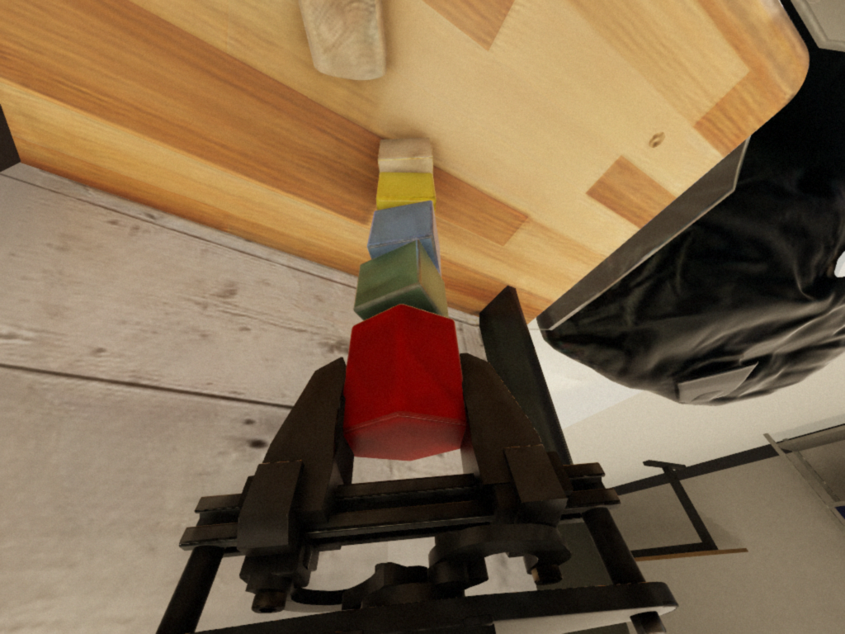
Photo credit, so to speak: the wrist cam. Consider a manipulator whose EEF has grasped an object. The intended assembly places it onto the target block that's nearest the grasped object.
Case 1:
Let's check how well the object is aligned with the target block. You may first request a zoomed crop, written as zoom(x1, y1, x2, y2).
zoom(280, 180, 550, 450)
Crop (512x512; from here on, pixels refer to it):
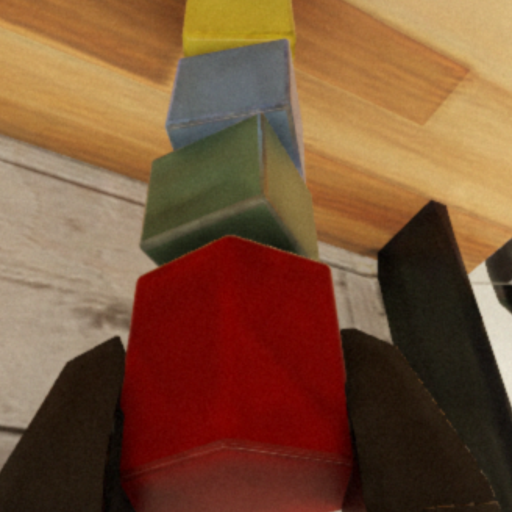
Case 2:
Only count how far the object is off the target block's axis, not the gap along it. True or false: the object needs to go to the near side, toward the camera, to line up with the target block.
True
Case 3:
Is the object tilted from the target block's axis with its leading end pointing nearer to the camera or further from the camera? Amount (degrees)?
1 degree nearer
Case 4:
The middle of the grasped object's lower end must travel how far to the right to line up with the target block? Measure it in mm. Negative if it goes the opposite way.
-0.4
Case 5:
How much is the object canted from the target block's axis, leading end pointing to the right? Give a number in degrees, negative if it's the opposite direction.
0
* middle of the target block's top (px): (234, 266)
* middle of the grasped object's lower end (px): (237, 302)
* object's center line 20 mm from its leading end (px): (241, 389)
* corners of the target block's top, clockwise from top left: (135, 249), (267, 195), (324, 280), (209, 321)
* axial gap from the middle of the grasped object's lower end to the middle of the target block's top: 7.5 mm
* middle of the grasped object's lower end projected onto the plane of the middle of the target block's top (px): (236, 274)
